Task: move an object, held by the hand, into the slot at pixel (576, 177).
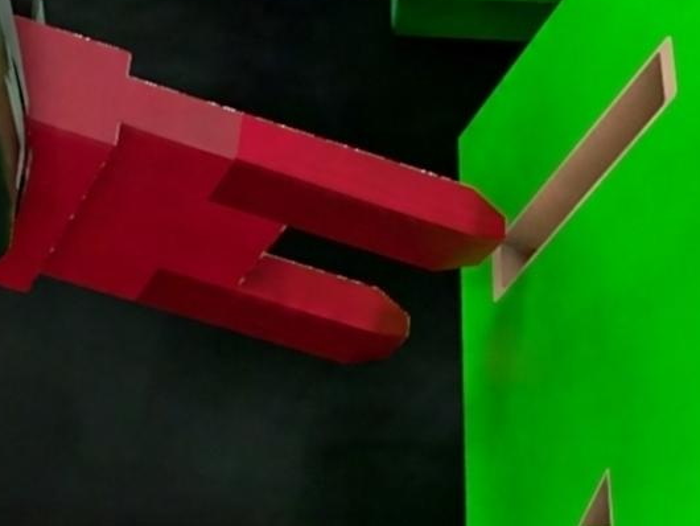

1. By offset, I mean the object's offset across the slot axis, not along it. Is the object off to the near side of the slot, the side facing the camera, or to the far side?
far
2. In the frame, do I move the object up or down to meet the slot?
up
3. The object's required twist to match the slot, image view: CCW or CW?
CCW
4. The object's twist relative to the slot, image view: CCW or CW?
CW
